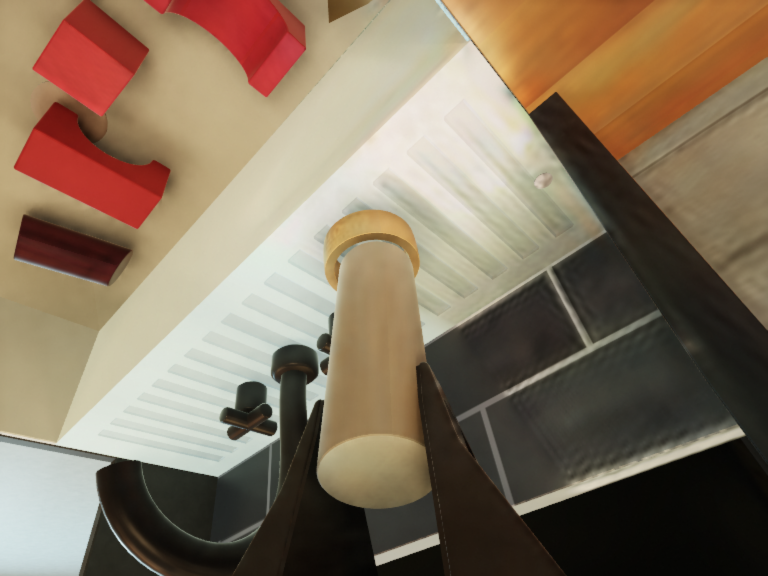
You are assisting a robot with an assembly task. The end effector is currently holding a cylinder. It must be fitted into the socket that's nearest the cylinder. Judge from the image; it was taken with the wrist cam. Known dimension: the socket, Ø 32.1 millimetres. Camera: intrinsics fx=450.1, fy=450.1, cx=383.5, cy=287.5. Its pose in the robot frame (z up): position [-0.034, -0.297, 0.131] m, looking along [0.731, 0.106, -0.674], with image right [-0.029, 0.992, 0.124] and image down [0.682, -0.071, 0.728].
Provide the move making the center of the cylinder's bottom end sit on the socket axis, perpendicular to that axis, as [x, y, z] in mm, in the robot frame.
[7.7, -0.2, 0.0]
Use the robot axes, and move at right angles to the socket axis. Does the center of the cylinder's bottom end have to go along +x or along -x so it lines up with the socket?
+x
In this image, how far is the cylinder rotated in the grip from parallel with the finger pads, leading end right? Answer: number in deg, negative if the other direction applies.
0
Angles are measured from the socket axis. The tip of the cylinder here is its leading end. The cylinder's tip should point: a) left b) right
a
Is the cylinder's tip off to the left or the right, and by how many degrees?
The right, 5°
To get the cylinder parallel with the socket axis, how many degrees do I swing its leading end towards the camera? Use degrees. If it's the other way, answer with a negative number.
14
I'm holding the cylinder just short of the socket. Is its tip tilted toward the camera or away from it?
Away from the camera.
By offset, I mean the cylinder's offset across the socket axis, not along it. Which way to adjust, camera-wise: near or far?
Far.
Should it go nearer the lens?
No
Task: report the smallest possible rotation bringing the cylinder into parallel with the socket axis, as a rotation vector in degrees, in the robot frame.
[-6, 13, 0]
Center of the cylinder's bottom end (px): (376, 273)
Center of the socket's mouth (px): (372, 269)
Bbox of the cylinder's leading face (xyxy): [339, 240, 413, 303]
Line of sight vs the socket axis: 45°
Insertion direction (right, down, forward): [-0.12, -0.73, 0.67]
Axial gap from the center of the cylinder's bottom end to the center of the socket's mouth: 10.2 mm
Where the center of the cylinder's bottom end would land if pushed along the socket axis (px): (373, 256)
